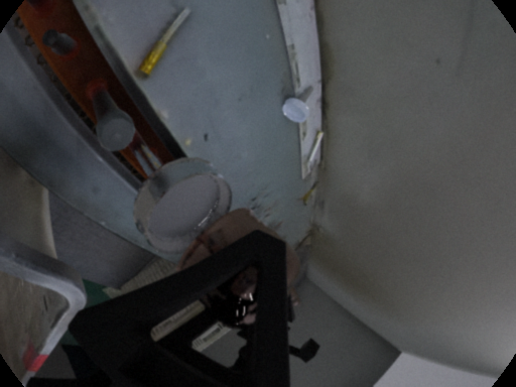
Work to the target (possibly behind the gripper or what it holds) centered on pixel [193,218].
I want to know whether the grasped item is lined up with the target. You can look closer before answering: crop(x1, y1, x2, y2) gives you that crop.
crop(70, 110, 280, 320)
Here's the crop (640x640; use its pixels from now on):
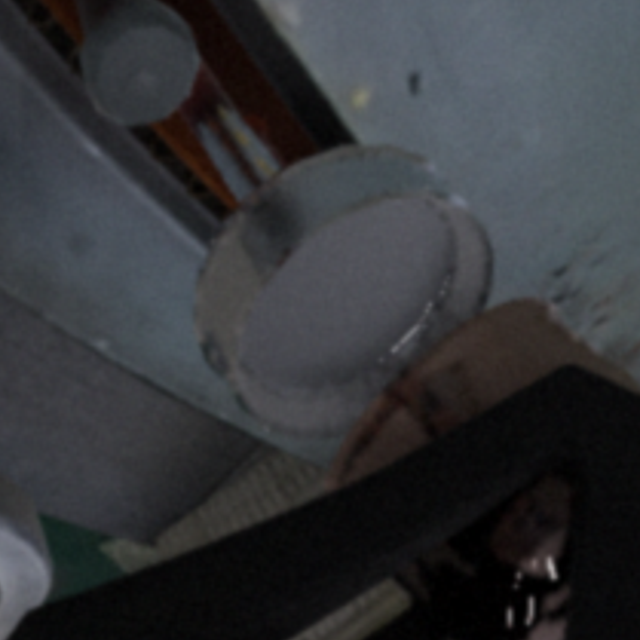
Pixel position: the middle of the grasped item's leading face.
[451, 420]
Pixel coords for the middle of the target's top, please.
[375, 330]
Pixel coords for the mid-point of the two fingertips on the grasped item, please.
[592, 466]
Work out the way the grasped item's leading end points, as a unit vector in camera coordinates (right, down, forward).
[-0.72, -0.58, 0.39]
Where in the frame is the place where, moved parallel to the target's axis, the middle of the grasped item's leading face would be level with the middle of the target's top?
[411, 375]
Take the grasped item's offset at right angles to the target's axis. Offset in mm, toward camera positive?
-17.6 mm
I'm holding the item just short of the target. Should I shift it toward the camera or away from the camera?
I should shift it toward the camera.
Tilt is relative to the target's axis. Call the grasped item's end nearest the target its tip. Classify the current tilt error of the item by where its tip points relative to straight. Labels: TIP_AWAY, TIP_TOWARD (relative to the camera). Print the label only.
TIP_TOWARD
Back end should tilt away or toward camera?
toward
